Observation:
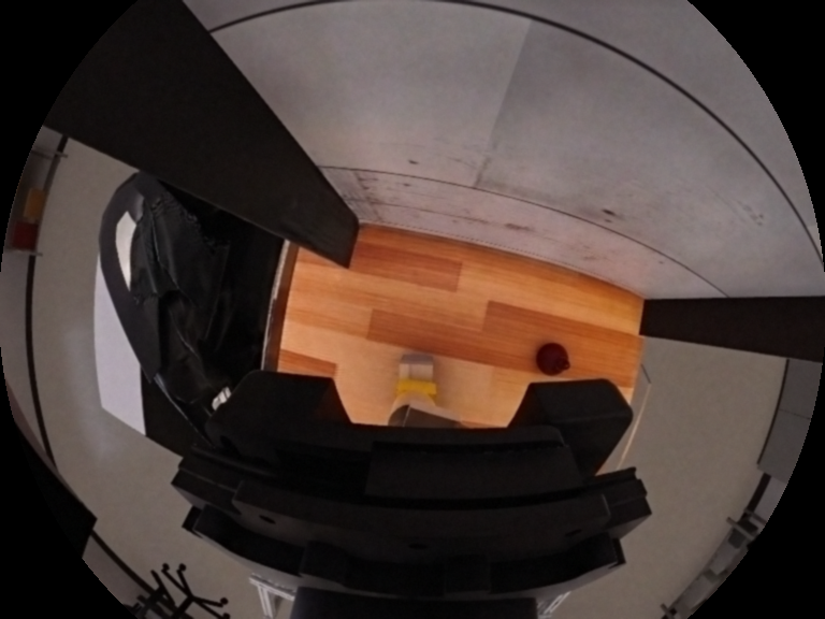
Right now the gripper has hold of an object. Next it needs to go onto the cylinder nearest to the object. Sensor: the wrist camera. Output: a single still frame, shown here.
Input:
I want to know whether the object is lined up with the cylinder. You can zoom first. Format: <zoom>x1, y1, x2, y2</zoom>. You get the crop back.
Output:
<zoom>360, 360, 490, 490</zoom>
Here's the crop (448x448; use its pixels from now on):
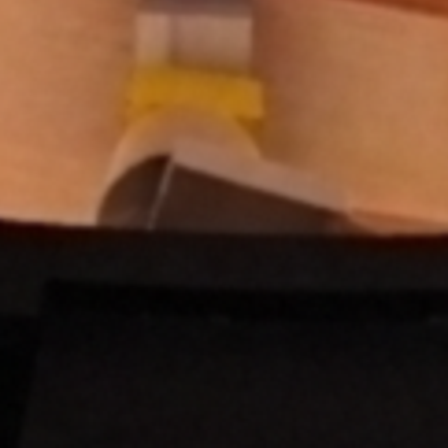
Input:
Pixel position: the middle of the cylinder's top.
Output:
(180, 230)
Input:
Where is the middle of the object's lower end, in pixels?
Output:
(234, 231)
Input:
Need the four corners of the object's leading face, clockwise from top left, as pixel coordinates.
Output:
(178, 132), (343, 181), (287, 321), (129, 275)
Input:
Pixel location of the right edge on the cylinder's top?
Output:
(267, 234)
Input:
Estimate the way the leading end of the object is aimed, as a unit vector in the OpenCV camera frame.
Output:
[0.06, -0.01, 1.00]
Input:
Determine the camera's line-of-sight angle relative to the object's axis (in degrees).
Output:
24°
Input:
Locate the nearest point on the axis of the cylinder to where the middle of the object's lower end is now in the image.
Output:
(179, 237)
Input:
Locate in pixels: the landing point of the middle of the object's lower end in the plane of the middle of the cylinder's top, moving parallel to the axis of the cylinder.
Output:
(234, 224)
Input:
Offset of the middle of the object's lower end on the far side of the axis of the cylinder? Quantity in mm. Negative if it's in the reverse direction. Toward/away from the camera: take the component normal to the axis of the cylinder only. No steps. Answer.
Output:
-1.8
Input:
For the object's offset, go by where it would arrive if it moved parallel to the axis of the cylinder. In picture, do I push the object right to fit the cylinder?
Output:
No
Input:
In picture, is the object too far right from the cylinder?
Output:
Yes
